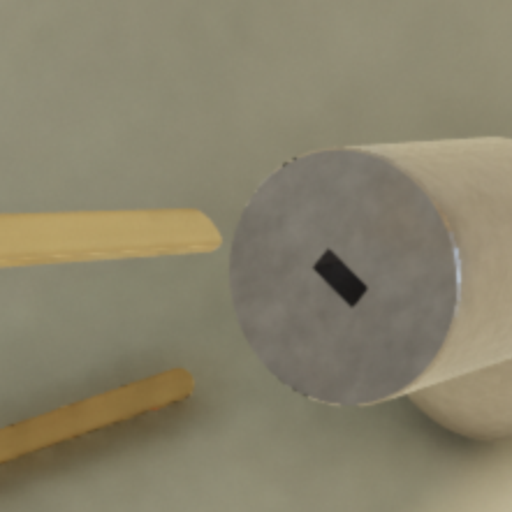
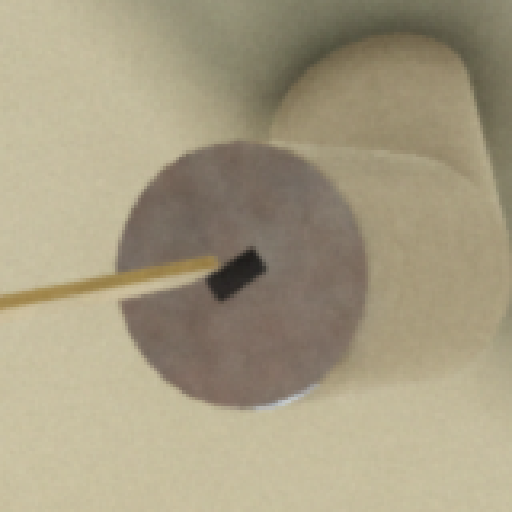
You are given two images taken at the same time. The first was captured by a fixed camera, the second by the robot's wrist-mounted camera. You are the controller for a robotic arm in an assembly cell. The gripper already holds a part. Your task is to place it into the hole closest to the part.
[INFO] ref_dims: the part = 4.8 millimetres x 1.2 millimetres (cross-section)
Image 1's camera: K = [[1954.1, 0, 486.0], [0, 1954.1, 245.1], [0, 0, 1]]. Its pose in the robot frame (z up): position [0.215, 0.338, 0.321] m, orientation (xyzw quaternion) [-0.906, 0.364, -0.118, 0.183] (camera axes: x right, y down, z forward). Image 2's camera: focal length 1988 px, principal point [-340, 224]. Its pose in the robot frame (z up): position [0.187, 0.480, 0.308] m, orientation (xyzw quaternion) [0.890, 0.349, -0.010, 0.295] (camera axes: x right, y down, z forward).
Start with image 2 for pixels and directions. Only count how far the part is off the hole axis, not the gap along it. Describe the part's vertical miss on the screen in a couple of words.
Too far up
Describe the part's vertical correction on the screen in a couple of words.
Move it down
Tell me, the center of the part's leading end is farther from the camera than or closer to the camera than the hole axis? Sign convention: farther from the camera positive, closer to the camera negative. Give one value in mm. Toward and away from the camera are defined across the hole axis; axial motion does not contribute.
-7.5
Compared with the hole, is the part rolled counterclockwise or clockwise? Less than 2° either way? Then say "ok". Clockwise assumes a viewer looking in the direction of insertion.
Clockwise
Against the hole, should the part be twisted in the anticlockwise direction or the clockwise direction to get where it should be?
anticlockwise
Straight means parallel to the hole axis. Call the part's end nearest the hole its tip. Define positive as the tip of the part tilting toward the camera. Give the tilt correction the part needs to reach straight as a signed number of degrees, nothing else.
2
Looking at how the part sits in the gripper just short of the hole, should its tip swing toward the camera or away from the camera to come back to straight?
Its tip should swing 2° toward the camera.
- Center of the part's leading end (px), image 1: [211, 229]
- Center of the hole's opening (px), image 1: [340, 277]
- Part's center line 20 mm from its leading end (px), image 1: [110, 234]
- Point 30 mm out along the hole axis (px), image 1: [199, 305]
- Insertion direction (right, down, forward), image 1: [0.39, -0.08, 0.92]
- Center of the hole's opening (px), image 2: [236, 274]
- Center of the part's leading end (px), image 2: [203, 269]
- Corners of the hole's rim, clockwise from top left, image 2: [204, 280], [252, 245], [268, 269], [219, 303]
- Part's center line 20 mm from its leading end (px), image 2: [108, 288]
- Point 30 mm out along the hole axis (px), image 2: [99, 278]
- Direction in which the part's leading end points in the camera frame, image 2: [0.63, -0.07, 0.77]
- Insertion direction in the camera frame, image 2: [0.66, 0.01, 0.75]
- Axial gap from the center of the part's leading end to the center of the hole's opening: 23.1 mm
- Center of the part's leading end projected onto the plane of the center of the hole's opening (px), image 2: [302, 267]
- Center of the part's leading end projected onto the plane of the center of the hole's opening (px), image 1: [318, 215]
